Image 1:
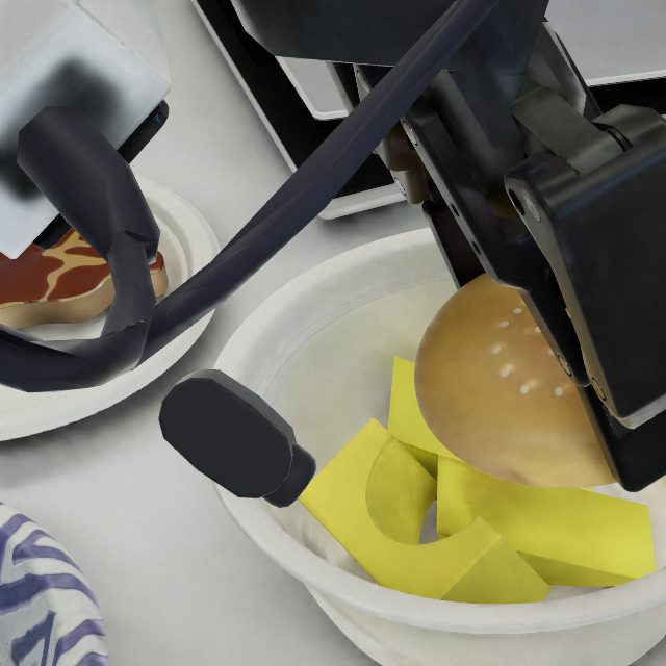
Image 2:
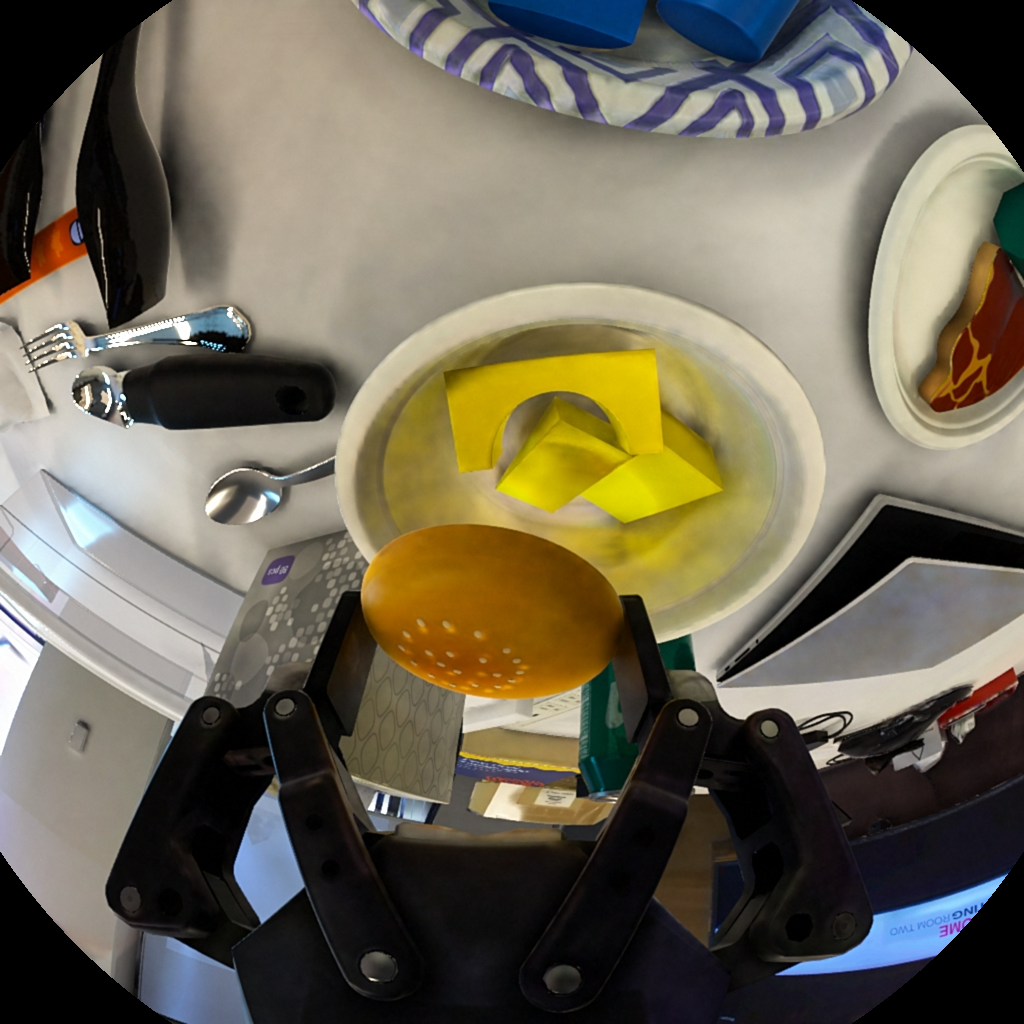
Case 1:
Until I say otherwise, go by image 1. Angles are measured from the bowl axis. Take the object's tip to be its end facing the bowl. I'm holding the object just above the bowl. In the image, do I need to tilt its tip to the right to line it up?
No

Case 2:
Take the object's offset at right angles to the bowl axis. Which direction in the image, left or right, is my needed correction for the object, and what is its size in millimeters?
Left, 18.5 mm

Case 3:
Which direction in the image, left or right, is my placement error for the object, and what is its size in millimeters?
Right, 18.5 mm

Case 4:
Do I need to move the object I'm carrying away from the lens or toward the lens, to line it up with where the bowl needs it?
I need to move it away from the lens.
